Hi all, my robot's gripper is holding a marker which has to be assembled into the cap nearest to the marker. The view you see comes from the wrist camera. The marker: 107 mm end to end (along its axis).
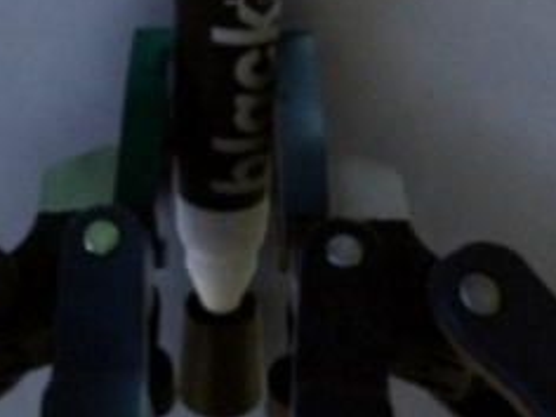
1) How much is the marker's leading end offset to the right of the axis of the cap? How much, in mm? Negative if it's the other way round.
0
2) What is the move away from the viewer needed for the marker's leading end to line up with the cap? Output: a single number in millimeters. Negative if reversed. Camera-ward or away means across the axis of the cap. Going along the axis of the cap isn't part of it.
2
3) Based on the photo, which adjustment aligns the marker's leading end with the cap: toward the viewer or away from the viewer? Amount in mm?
2 mm away
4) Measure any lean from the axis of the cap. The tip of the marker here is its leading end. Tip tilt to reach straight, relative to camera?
4.5° toward the camera.
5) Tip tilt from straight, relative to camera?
4.5° away from the camera.
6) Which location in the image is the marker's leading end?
(220,299)
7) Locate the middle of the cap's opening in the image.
(220,305)
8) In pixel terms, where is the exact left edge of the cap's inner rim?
(186,304)
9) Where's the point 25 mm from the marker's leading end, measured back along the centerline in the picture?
(222,200)
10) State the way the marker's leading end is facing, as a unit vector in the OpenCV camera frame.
[0.01, 0.90, 0.43]
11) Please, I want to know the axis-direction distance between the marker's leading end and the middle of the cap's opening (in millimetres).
3
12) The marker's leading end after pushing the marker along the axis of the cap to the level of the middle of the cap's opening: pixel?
(220,309)
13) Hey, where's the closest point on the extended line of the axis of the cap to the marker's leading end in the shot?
(221,294)
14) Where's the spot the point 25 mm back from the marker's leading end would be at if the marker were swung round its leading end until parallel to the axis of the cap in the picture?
(221,195)
